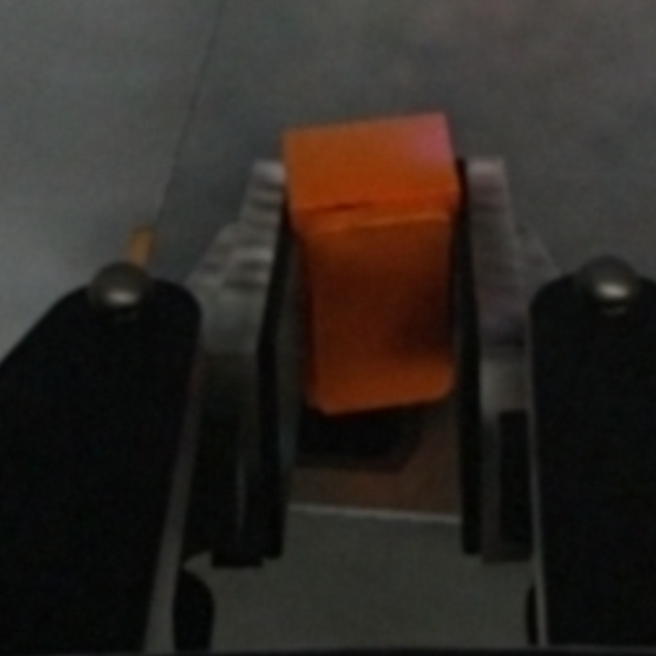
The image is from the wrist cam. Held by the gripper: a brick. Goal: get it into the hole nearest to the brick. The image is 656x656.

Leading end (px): [377, 366]
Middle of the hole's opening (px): [307, 384]
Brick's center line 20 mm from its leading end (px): [373, 246]
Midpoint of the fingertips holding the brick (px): [379, 260]
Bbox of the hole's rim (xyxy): [195, 316, 412, 459]
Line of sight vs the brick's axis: 34°
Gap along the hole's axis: 2.9 mm
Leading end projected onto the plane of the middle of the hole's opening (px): [378, 384]
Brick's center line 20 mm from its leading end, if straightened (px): [375, 235]
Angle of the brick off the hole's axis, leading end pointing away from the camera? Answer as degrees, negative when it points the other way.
4
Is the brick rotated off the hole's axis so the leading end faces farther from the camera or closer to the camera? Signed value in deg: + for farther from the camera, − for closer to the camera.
4
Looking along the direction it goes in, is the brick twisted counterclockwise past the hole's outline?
Yes.
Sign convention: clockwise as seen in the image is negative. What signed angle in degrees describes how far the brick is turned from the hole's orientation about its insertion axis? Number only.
14
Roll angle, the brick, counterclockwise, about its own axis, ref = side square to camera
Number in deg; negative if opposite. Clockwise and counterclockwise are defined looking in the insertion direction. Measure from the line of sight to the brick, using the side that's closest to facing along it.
6
